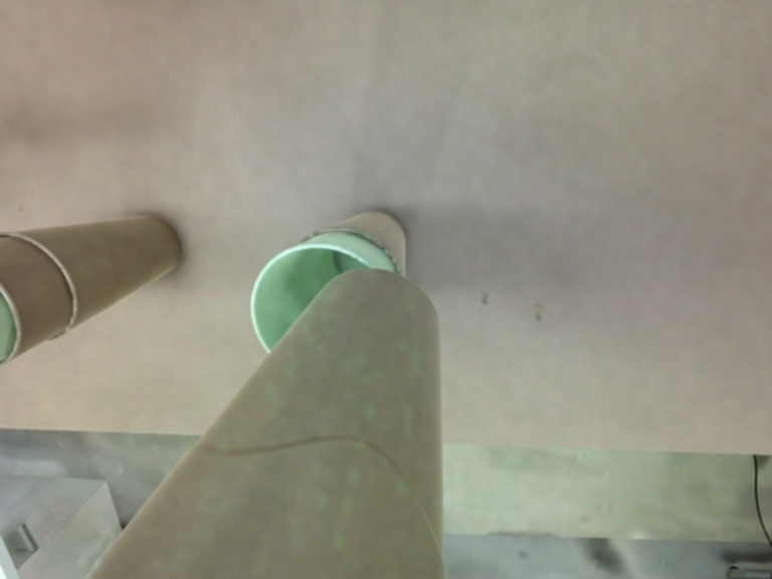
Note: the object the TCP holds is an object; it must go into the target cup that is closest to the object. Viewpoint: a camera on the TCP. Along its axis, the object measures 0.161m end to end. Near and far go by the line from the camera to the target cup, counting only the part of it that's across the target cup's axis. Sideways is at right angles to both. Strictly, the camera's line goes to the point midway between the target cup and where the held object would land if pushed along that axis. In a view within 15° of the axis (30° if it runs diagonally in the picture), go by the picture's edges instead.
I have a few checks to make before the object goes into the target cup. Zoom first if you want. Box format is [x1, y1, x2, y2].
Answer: [140, 99, 620, 579]
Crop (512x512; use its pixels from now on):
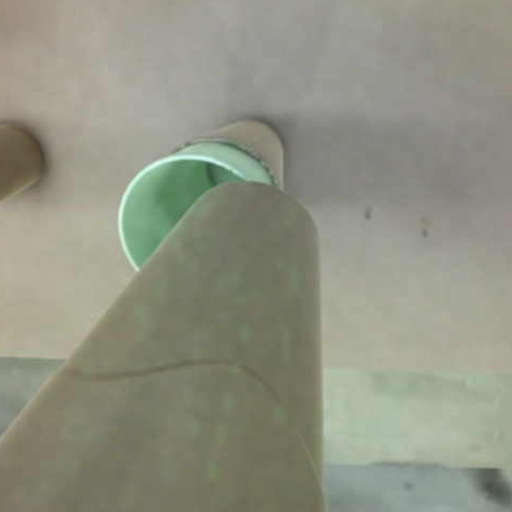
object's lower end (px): x=252, y=240
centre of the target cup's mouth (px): x=194, y=233
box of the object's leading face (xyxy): [187, 179, 319, 292]
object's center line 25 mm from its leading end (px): x=241, y=271
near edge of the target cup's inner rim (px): x=226, y=168
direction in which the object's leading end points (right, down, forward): [0.17, -0.48, 0.86]
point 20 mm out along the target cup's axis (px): x=184, y=248
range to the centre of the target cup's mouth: 24.7 cm
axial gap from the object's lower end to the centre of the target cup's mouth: 0.0239 m
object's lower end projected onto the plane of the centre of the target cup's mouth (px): x=258, y=222
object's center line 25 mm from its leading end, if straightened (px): x=244, y=262
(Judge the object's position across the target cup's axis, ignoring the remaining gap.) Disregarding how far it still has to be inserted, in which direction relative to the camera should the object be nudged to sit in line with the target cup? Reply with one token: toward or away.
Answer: away
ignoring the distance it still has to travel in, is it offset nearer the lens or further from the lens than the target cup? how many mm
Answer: nearer the lens, 23.8 mm
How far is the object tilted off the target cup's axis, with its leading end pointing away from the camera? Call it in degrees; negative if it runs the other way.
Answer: -11
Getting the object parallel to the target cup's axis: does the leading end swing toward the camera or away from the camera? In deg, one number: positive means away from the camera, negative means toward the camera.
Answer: 11
